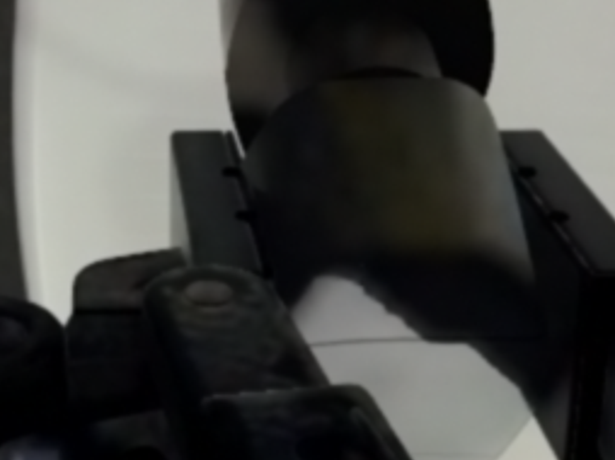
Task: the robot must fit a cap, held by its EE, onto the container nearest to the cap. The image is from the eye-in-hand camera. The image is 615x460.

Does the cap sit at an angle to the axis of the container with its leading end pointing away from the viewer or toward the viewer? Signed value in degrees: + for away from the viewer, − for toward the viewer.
-11

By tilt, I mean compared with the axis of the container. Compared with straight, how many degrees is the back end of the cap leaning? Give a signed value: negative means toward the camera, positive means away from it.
+11°
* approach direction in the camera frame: [0.03, -0.53, 0.85]
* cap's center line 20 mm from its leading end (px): [395, 373]
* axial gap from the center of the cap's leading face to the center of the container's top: 6 mm

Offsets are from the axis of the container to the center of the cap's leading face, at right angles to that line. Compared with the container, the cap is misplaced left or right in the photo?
Left
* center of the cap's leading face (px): [362, 219]
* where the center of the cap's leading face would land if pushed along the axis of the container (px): [355, 183]
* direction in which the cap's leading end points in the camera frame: [-0.01, -0.68, 0.73]

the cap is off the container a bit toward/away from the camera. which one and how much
away, 7 mm

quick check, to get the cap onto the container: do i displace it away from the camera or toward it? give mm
toward the camera, 7 mm
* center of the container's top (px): [376, 132]
